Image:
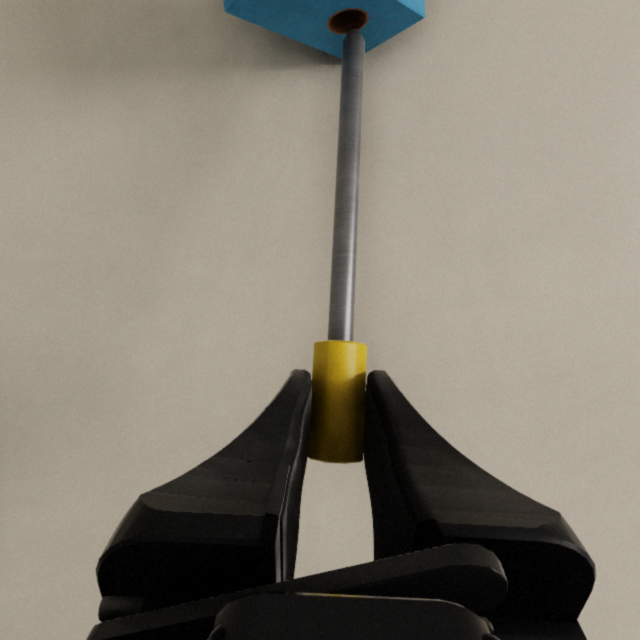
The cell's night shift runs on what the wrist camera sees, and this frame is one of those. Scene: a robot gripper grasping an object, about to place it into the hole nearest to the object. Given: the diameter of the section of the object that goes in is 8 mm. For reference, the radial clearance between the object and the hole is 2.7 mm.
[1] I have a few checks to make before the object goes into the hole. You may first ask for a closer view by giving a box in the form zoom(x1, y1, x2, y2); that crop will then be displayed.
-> zoom(290, 0, 460, 170)
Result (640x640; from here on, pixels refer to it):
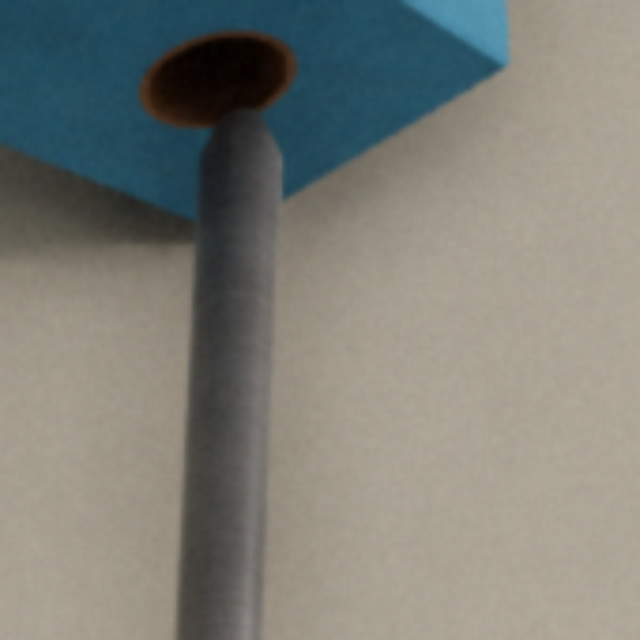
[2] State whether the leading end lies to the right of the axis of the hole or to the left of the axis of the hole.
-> right
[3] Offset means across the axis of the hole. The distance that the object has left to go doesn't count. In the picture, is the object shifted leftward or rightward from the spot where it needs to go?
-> It's shifted rightward.
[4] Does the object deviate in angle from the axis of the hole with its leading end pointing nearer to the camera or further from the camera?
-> further
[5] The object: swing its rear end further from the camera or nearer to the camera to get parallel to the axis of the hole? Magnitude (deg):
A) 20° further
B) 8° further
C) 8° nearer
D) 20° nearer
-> A
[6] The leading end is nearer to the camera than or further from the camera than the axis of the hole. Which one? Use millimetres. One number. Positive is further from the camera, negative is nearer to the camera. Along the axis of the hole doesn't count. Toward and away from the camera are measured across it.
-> 0.3
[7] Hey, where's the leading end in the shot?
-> (241, 129)
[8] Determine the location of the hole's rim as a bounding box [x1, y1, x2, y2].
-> [148, 36, 287, 123]
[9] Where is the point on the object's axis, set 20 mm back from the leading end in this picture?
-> (233, 309)
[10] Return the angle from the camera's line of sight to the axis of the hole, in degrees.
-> 62
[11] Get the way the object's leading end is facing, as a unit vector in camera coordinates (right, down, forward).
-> [0.05, -0.98, 0.19]
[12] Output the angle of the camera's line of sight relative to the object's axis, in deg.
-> 44
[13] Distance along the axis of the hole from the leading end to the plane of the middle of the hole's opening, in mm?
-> 4.4 mm
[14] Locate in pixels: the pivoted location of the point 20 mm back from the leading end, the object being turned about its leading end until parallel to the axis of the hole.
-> (263, 348)
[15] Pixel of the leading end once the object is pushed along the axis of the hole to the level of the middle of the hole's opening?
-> (237, 79)
